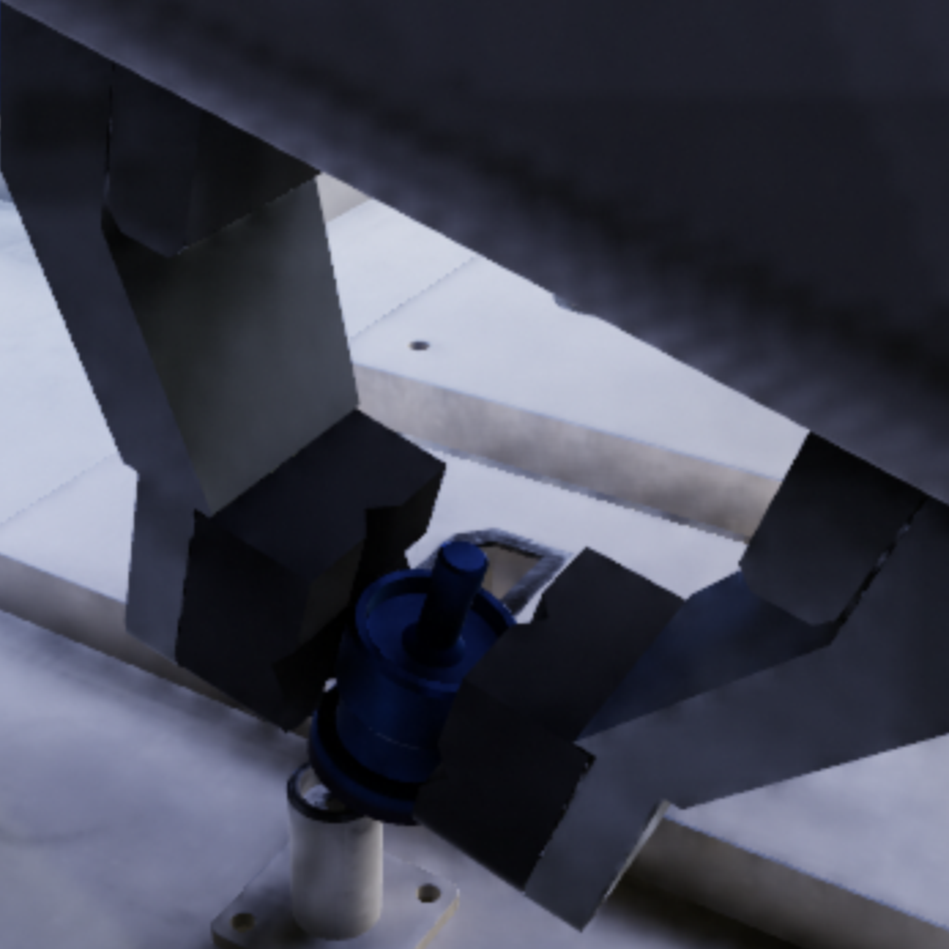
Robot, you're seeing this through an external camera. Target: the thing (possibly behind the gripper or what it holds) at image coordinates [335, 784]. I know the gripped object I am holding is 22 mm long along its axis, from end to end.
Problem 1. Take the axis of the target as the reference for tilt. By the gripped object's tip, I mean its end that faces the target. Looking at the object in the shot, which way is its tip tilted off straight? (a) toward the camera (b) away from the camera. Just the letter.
b
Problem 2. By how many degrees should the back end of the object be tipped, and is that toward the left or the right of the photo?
11°, toward the left.
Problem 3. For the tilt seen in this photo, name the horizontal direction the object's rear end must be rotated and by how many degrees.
Left, 11°
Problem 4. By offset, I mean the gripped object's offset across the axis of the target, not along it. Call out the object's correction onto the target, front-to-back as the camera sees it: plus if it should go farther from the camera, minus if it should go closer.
+4 mm
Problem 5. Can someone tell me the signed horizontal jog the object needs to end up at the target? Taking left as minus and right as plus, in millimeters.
-5 mm
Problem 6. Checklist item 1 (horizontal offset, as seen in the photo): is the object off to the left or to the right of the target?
Right
